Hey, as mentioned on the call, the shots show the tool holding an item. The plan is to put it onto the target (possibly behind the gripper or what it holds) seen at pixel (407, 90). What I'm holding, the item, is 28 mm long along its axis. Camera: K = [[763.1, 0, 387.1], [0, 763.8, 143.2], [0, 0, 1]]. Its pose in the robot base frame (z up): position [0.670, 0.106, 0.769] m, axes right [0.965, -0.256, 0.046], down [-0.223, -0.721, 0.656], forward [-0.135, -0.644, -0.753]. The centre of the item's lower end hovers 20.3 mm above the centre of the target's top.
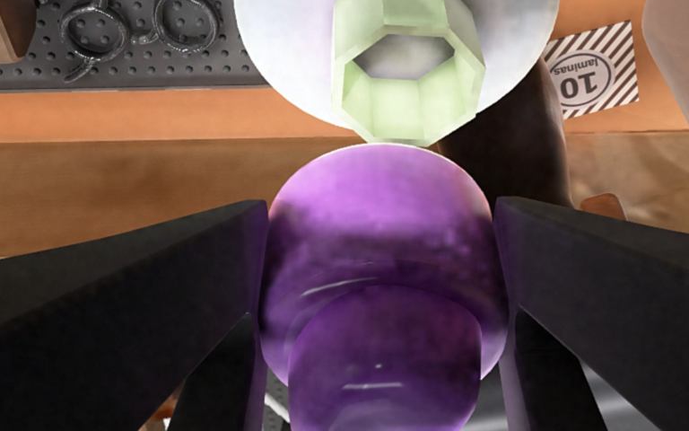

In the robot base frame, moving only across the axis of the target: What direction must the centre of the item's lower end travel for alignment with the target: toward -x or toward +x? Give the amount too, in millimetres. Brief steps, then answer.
Move to the right ≈ 5.0 mm, along [0.98, -0.19, 0.00]
Move further from the camera ≈ -5.2 mm, along [-0.19, -0.98, 0.00]
x: 5.0 × 0.98 + -5.2 × -0.19 = 5.9 mm
Answer: +x, 5.9 mm
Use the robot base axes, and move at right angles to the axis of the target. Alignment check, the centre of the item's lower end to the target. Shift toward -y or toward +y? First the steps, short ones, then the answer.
Move to the right ≈ 5.0 mm, along [0.98, -0.19, 0.00]
Move further from the camera ≈ -5.2 mm, along [-0.19, -0.98, 0.00]
y: 5.0 × -0.19 + -5.2 × -0.98 = 4.1 mm
Answer: +y
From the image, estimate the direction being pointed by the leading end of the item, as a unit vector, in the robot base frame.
[-0.01, -0.05, -1.00]
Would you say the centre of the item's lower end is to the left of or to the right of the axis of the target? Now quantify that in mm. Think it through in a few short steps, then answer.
Leading end at (379, 225), target at (407, 90)
Gap along the axis ≈ 20.3 mm
Pushed straight on, it lands at (373, 121)
Its miss has a component of 35.6 px to the left
Scale that way ≈ 7.06 px/mm
Offset = 35.6 / 7.06 = 5.0 mm
Answer: Left, 5.0 mm
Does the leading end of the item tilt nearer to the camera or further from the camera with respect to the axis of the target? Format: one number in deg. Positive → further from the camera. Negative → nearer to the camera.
3
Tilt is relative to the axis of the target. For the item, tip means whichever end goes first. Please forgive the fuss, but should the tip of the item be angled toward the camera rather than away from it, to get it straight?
Yes
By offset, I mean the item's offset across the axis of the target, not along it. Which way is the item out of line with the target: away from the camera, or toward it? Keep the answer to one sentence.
It is out of line away from the camera.
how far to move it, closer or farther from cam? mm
closer, 5.2 mm
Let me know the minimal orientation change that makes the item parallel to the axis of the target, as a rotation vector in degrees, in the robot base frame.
[3, 0, 0]
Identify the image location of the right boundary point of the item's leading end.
(490, 217)
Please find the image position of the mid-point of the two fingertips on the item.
(381, 249)
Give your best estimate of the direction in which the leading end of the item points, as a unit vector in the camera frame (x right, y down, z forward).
[-0.04, -0.62, 0.78]
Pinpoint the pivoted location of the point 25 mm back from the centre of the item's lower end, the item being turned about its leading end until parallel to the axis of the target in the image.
(388, 412)
